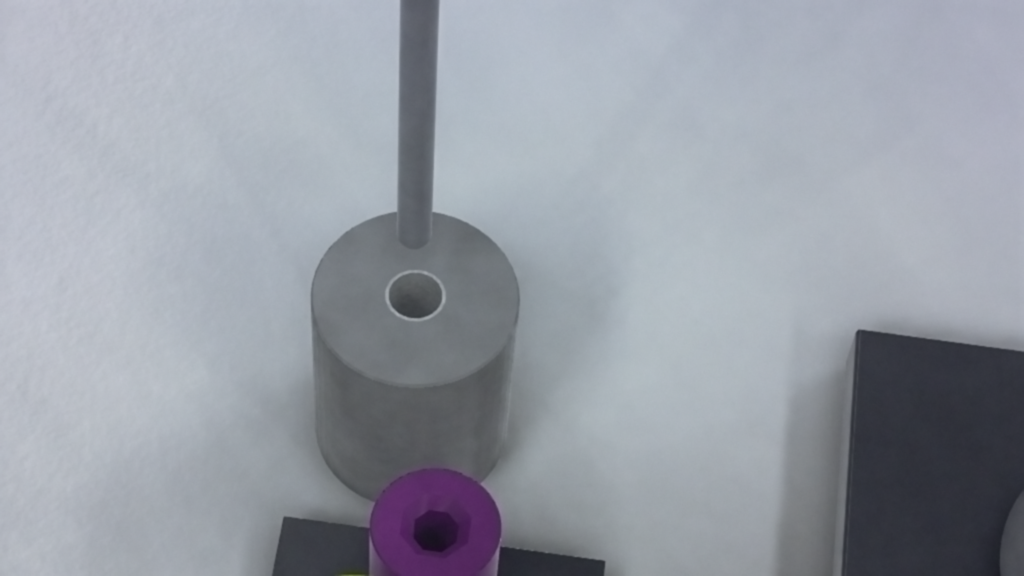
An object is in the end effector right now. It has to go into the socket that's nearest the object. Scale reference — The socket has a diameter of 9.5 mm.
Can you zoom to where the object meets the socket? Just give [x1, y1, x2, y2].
[290, 100, 550, 360]
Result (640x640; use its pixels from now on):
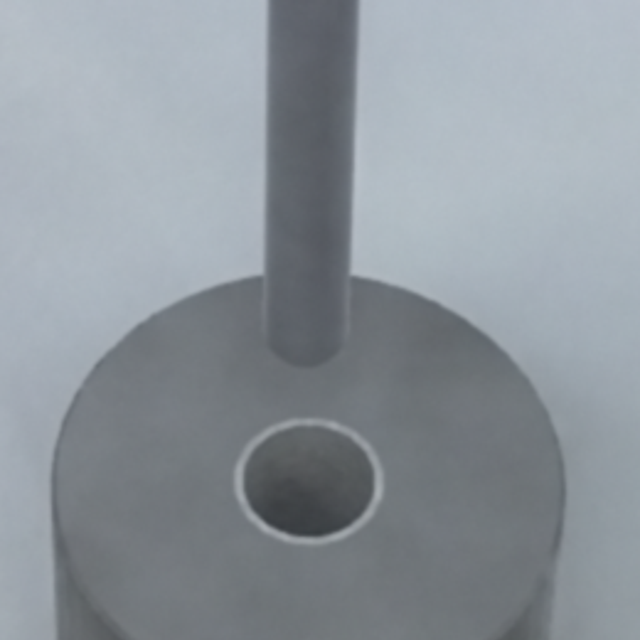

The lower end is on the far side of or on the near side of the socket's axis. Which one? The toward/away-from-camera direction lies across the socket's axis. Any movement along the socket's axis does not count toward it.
Far side

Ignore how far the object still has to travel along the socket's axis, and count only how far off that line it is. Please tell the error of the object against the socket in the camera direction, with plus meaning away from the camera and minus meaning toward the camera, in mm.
+1.5 mm

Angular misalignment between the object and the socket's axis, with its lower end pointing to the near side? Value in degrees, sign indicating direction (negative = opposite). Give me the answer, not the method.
1
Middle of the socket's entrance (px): (309, 480)
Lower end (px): (305, 341)
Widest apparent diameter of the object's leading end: 86 px
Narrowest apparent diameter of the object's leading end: 71 px
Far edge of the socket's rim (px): (310, 425)
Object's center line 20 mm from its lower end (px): (309, 174)
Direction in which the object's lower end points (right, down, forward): [-0.05, 0.54, 0.84]
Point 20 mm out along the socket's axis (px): (313, 327)
